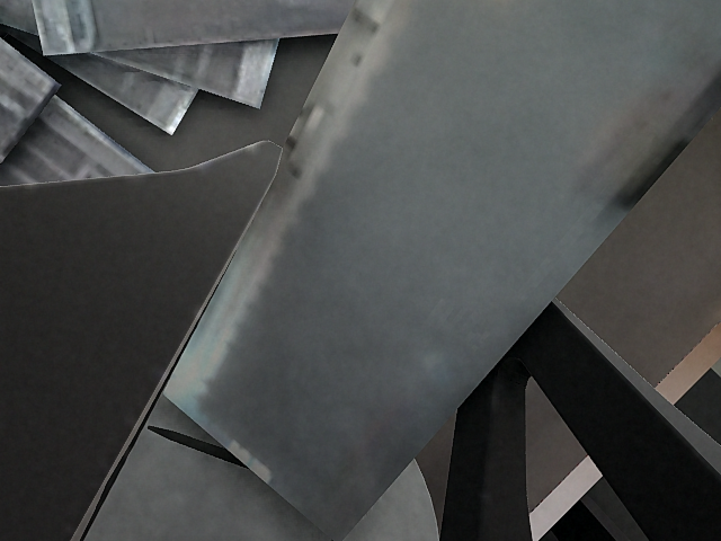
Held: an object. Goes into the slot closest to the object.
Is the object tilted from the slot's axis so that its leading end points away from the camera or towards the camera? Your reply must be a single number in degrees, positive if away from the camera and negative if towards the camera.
0.4
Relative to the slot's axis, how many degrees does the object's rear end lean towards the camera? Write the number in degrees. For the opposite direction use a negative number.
0.4
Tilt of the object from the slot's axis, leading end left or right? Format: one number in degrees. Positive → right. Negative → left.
0.4
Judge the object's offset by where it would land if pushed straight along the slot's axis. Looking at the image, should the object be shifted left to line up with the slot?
No
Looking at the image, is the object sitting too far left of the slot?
Yes
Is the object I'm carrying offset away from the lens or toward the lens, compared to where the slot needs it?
It's offset toward the lens.
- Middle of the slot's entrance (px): (257,466)
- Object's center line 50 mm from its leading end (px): (365,287)
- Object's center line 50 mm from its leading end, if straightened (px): (367,287)
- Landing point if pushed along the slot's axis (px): (242,475)
